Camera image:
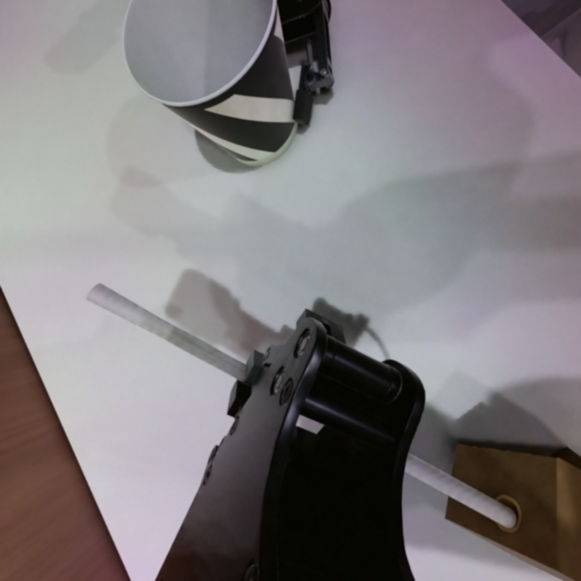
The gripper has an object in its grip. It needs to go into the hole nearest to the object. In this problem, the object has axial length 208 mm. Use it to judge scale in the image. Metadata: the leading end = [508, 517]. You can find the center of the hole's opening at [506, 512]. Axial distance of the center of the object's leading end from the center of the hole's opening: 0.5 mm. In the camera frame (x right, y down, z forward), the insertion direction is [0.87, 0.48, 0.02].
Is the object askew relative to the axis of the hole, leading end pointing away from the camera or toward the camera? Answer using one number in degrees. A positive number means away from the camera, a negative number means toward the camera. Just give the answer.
0

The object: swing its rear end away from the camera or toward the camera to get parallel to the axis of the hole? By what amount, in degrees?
0°

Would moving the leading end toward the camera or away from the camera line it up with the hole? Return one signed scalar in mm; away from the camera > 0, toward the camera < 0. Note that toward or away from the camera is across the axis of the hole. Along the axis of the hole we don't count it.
+2

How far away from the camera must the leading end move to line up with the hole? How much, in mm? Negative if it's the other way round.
+2
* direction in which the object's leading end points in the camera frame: [0.88, 0.48, 0.01]
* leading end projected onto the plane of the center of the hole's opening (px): [509, 518]
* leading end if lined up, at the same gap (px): [505, 512]
